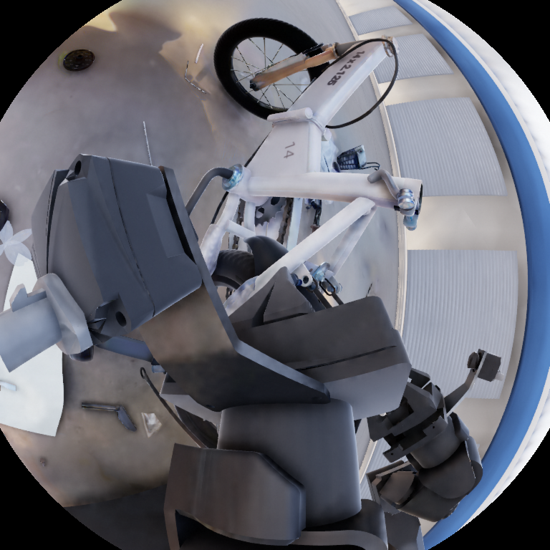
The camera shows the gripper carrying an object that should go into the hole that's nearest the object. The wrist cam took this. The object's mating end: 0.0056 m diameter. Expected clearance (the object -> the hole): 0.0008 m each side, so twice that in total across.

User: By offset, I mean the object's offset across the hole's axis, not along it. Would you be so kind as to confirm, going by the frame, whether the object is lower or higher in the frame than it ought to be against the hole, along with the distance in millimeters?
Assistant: Lower, 3 mm

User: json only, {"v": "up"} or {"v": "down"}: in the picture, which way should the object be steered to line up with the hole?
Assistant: {"v": "up"}

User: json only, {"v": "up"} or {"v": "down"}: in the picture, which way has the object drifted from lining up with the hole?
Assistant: {"v": "down"}

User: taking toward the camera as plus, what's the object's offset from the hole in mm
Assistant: -3 mm

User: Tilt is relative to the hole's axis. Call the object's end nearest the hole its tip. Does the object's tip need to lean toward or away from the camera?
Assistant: It needs to lean toward the camera.
